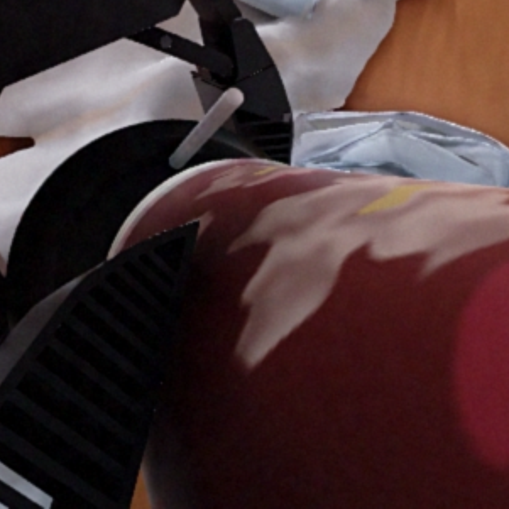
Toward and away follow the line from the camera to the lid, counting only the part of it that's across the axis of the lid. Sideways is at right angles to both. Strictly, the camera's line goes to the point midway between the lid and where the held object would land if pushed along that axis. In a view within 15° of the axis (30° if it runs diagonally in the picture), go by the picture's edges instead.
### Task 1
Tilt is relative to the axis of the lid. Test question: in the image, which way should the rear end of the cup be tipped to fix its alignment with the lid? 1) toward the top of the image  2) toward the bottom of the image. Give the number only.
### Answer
1
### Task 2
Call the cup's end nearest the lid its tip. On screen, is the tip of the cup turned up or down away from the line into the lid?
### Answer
up
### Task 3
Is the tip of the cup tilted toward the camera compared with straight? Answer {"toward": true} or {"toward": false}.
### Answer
{"toward": true}
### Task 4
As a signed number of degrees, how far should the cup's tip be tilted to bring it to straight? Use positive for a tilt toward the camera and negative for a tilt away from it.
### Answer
-5°
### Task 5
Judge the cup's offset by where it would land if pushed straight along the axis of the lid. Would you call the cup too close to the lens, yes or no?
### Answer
No
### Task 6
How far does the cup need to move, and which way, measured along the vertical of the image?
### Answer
5 mm toward the bottom
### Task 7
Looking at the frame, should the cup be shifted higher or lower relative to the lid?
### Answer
Lower
